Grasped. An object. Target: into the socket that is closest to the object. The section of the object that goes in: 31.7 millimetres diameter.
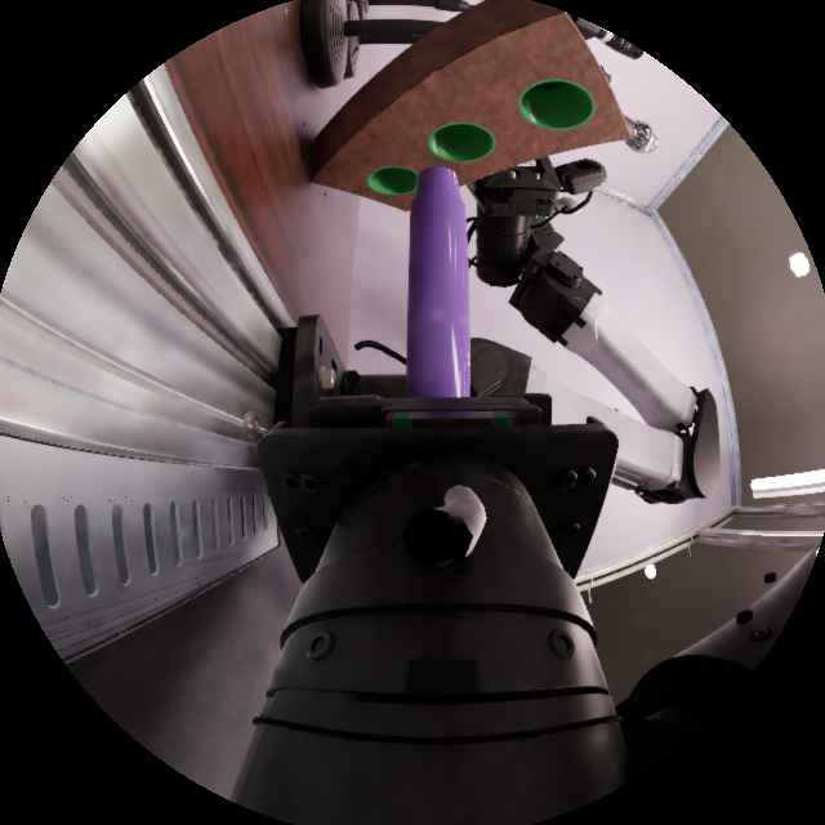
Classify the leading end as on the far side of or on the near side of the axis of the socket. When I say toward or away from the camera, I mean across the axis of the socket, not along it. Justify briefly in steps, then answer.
Leading end at (437, 176), socket at (461, 143)
Gap along the axis ≈ 21.4 mm
Pushed straight in, it lands at (435, 152)
Its miss has a component of 7.6 px to the far side
Scale that way ≈ 0.95 px/mm
Offset = 7.6 / 0.95 = 8.0 mm
So: far side
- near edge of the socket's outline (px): (461, 124)
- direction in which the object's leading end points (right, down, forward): [0.01, -0.99, -0.16]
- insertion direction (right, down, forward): [-0.01, -0.98, -0.18]
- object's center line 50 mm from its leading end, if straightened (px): (439, 247)
